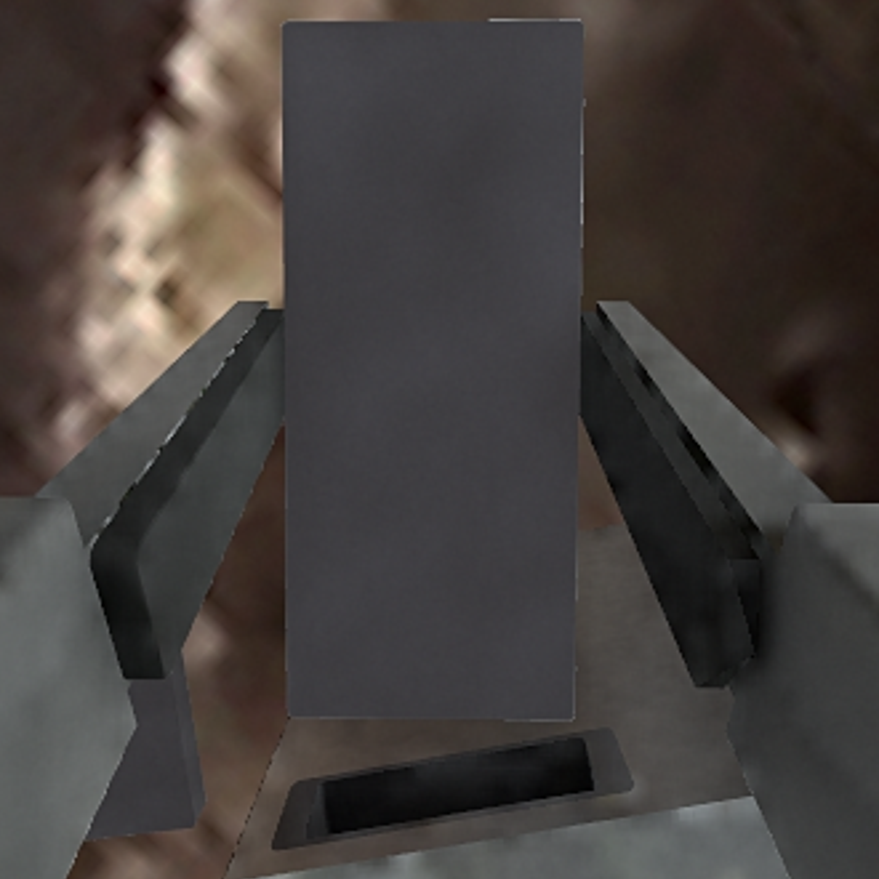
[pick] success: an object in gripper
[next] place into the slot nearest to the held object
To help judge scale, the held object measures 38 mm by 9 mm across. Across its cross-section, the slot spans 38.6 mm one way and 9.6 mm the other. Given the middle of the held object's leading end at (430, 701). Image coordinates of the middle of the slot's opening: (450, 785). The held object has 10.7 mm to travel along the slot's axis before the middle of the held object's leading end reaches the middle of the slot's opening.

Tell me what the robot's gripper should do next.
Swing the object's rear end 12 degrees left and 2 degrees away from the camera, pivoting on its leading end. Move the object 2.0 mm towards the camera. Then guide it straight in.
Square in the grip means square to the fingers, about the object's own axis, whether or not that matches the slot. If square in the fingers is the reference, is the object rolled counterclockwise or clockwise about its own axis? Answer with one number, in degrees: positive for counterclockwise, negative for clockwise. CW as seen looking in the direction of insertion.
0
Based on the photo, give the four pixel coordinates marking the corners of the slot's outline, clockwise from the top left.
(319, 782), (583, 736), (600, 789), (302, 839)
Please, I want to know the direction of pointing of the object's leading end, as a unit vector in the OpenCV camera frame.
[0.00, 1.00, 0.05]
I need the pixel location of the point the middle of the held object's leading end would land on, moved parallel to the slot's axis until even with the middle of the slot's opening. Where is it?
(446, 775)
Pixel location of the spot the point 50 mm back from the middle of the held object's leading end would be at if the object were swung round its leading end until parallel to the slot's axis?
(355, 346)
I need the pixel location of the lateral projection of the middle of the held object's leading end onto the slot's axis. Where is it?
(434, 709)
